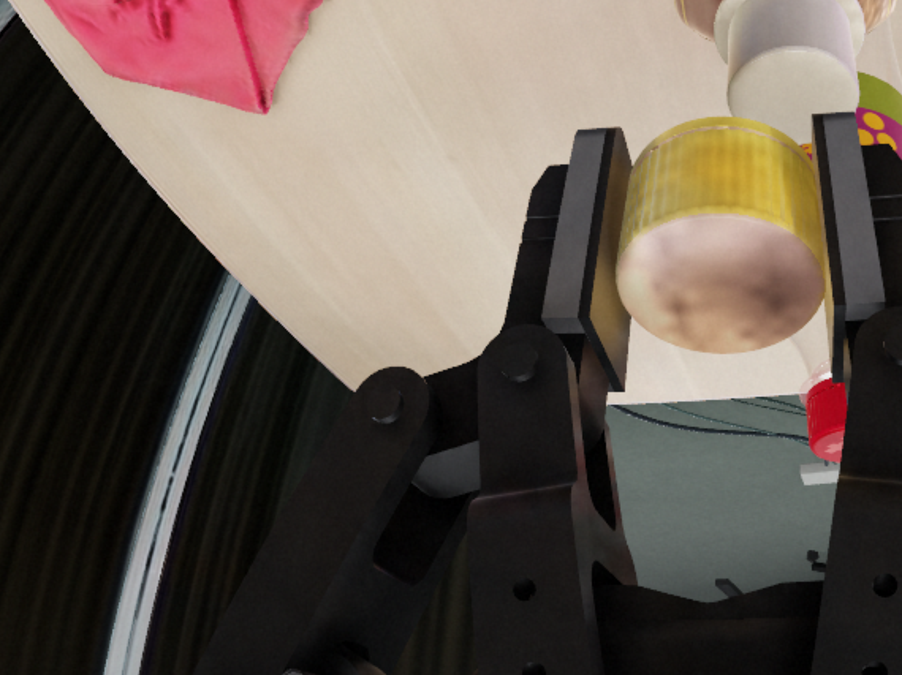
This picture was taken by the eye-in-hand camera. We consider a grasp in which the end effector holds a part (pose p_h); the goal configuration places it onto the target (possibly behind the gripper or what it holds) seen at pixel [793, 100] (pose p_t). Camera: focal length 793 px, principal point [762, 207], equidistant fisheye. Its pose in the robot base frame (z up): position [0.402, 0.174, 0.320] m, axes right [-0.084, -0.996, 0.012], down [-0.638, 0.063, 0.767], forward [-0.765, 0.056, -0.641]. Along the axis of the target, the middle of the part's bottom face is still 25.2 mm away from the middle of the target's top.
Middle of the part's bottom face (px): [724, 194]
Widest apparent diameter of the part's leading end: 191 px
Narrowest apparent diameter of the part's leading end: 146 px
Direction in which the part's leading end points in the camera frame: [-0.01, -0.66, 0.75]
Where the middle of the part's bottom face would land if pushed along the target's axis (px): [726, 93]
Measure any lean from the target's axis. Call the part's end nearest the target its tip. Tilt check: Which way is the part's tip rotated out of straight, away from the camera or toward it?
The tip is rotated 9° away from the camera.
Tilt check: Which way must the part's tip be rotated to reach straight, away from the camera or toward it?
The tip must be rotated 9° toward the camera.
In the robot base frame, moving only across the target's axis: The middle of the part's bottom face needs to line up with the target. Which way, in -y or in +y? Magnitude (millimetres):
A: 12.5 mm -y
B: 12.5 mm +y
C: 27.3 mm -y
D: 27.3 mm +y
A
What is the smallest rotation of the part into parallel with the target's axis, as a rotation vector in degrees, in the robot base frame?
[-1, -9, 0]
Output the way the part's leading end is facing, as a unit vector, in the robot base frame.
[-0.16, 0.02, -0.99]
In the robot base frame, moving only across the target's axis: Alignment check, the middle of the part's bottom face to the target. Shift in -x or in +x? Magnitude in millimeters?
3.1 mm -x
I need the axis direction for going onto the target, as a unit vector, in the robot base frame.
[0.00, 0.00, -1.00]
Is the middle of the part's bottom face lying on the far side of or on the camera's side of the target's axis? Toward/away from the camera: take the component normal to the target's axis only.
Camera's side
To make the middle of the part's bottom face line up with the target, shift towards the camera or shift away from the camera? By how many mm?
2.1 mm away
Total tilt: 9°
